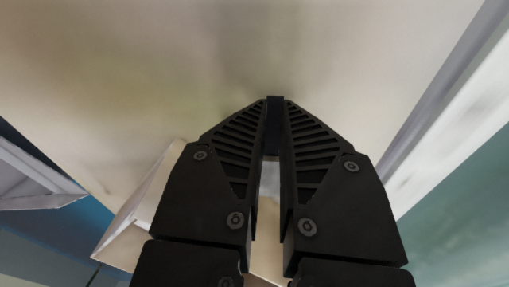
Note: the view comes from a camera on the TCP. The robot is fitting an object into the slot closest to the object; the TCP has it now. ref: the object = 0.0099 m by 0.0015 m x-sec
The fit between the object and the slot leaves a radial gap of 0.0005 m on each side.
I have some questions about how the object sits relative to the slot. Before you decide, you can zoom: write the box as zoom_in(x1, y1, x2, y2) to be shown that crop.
zoom_in(230, 90, 330, 190)
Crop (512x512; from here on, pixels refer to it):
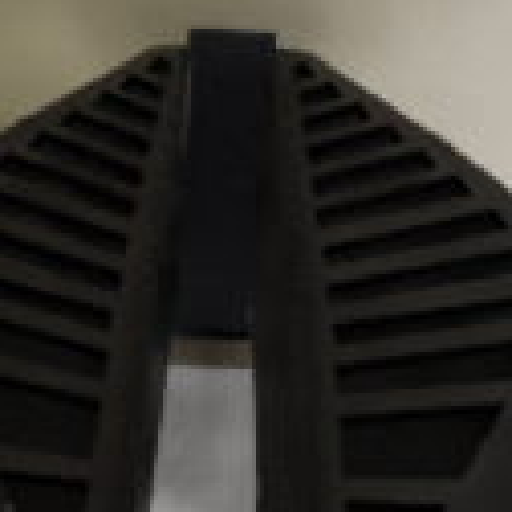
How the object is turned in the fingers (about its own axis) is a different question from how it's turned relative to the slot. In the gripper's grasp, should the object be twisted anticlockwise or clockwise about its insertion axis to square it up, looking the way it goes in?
Anticlockwise
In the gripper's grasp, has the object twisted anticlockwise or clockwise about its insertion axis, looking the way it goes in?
Clockwise
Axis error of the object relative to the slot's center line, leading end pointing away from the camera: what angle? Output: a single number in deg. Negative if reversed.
-14.5
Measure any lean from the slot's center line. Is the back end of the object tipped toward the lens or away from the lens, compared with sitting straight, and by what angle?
Away from the lens, 14.5°
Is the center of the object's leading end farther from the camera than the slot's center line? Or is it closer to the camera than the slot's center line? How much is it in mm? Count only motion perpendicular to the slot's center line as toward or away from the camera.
0.4 mm closer
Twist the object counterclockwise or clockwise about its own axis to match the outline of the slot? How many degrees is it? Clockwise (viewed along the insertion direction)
10.6° counterclockwise
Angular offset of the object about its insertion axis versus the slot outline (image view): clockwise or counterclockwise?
clockwise
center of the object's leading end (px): (211, 326)
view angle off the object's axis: 61.3°
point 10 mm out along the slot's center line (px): (213, 273)
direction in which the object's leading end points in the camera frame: [-0.02, 0.90, 0.43]
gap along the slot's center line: 1.3 mm
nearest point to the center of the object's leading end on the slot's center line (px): (209, 324)
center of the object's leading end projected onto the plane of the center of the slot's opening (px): (210, 333)
